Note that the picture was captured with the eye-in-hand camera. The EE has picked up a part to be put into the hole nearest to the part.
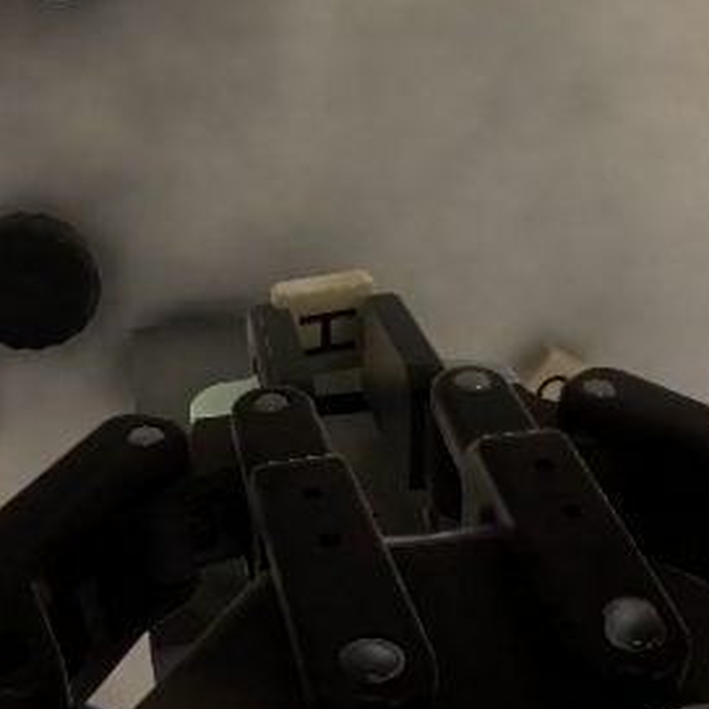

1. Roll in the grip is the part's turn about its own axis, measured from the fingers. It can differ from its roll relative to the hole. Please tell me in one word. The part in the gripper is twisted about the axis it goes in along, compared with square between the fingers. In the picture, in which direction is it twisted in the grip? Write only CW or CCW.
CCW

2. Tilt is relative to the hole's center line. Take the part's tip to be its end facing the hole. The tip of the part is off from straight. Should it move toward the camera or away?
away

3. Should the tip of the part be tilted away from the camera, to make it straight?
Yes

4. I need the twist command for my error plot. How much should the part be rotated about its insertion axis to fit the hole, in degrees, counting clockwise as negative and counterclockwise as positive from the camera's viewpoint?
-9°

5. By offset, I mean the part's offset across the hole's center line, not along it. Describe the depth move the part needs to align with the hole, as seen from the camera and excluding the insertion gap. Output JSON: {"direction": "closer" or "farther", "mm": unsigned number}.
{"direction": "farther", "mm": 1.7}

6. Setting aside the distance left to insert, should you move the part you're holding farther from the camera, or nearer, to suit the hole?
Farther

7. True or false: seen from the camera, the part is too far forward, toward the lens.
True
